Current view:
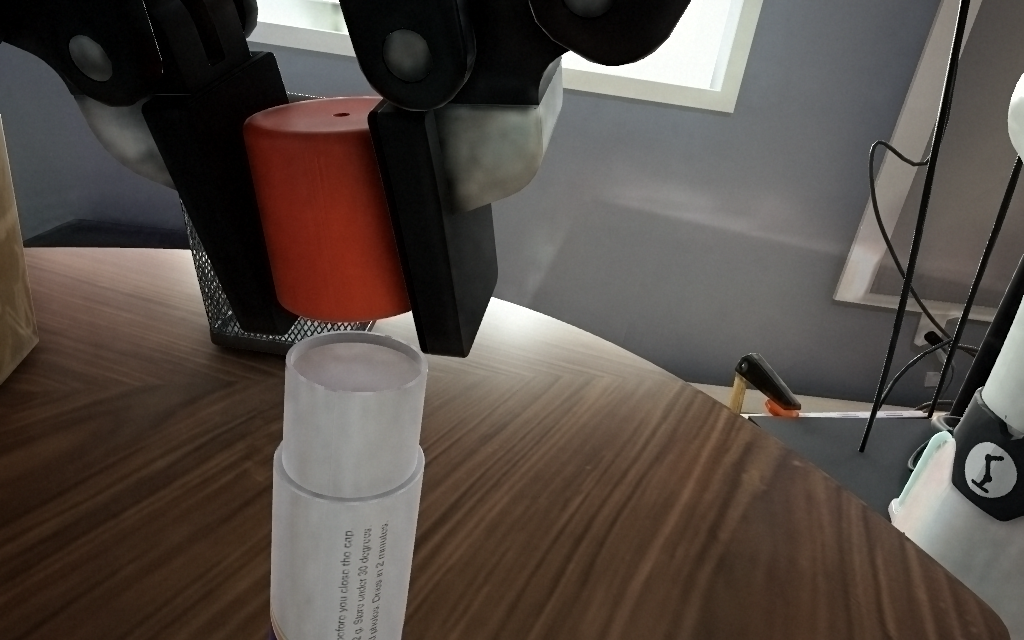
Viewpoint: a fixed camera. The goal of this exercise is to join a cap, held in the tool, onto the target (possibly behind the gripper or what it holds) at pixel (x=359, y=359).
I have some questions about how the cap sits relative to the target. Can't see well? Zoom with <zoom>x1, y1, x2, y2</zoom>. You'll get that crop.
<zoom>90, 60, 570, 540</zoom>
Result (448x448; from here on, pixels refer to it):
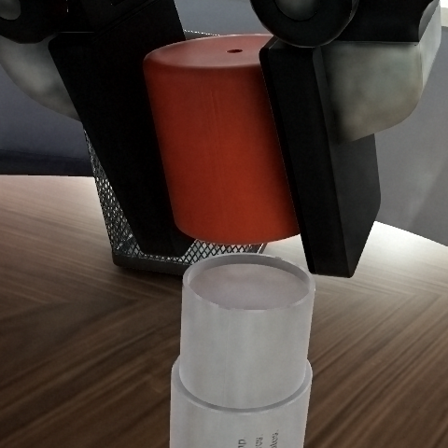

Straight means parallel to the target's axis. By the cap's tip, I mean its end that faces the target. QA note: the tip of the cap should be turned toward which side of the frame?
Left

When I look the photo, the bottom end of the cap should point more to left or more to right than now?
left

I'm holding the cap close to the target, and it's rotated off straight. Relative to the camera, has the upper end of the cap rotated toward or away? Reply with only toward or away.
toward

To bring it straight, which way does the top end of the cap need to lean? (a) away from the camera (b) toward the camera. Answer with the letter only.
a
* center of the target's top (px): (251, 279)
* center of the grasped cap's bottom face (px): (256, 207)
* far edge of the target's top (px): (253, 252)
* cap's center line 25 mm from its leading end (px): (235, 56)
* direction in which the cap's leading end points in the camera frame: [0.02, 0.87, 0.49]
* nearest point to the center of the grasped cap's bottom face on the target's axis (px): (256, 206)
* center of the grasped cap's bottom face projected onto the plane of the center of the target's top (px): (251, 280)
